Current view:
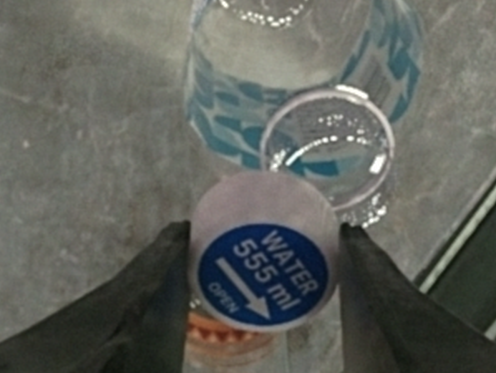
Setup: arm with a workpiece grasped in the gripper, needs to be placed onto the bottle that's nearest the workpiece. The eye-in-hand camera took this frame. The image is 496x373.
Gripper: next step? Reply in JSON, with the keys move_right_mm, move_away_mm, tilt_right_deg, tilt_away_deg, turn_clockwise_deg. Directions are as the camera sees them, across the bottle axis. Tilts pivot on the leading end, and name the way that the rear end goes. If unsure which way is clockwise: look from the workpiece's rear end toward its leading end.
{"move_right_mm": 16.6, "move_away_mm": -6.1, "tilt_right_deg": 5, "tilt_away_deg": 1, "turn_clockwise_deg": 0}

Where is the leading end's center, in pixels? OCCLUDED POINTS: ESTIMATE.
[264, 233]

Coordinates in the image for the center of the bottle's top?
[337, 186]

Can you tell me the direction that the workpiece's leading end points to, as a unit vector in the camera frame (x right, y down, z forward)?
[0.01, -0.54, 0.84]

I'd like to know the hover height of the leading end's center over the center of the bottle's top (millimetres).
2.3 mm

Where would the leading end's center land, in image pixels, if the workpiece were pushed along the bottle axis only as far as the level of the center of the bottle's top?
[263, 227]

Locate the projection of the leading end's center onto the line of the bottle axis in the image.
[339, 192]
